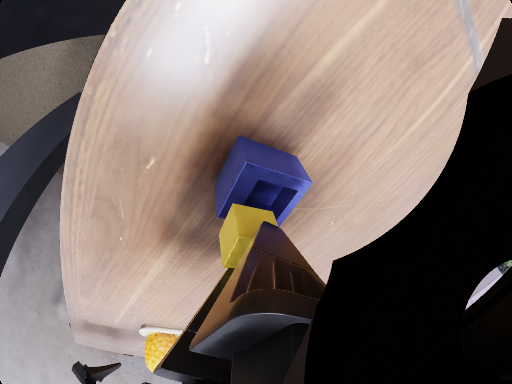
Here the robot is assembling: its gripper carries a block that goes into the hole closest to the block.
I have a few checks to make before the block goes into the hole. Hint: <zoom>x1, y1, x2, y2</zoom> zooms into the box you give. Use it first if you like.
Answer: <zoom>140, 110, 310, 280</zoom>
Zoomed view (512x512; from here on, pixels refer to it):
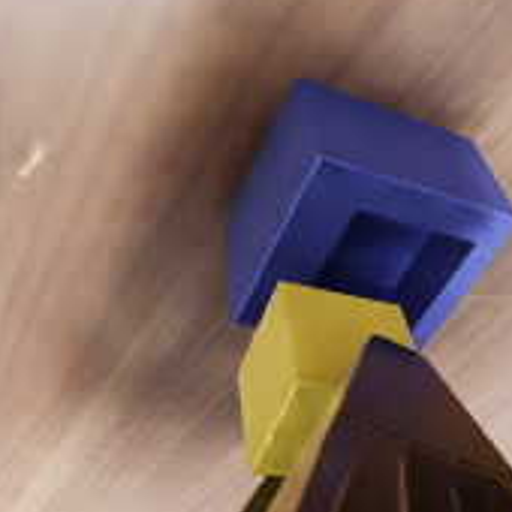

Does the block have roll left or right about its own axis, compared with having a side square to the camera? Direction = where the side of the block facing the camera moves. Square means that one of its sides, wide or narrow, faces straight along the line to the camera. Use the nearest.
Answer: right

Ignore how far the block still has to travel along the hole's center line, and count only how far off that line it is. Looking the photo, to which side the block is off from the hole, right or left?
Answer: Left

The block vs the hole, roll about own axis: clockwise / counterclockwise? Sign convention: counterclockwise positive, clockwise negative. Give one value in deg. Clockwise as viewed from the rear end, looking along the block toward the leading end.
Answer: 2

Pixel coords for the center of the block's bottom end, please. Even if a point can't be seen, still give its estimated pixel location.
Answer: (317, 339)

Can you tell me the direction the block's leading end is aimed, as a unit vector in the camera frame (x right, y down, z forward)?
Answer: [-0.19, -0.59, 0.78]

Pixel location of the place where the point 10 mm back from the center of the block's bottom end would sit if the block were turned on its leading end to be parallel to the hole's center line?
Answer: (325, 380)

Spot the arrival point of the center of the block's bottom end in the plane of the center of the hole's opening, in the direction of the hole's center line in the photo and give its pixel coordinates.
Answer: (308, 298)

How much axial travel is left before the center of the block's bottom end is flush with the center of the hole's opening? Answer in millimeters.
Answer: 11.2 mm

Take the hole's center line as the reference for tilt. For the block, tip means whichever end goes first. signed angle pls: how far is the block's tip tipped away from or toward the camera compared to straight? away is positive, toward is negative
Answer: +4°

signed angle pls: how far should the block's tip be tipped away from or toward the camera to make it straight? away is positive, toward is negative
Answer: -4°

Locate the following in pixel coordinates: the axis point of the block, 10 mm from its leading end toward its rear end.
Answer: (325, 378)
